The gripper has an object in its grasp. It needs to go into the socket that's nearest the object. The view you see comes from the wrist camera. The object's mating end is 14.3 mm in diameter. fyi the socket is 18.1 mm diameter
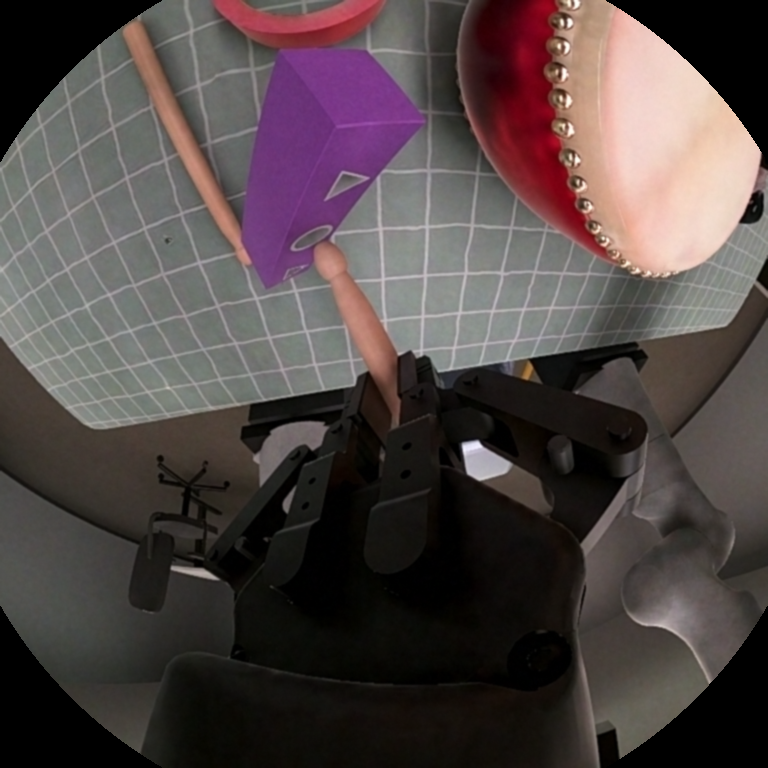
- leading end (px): [320, 242]
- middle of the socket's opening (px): [311, 238]
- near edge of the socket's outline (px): [308, 233]
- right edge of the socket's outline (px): [328, 229]
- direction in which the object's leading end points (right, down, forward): [-0.46, -0.88, -0.14]
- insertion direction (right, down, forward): [-0.47, -0.85, -0.23]
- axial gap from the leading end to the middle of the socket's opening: 4.3 mm
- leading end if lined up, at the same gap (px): [315, 245]
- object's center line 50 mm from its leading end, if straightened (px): [370, 334]
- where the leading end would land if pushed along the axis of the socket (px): [316, 235]

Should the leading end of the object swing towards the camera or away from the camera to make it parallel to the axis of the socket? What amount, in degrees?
towards, 5°

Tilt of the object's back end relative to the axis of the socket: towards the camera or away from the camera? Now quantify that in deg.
towards, 5°

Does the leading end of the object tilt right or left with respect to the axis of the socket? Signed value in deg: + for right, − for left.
1
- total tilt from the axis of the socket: 5°
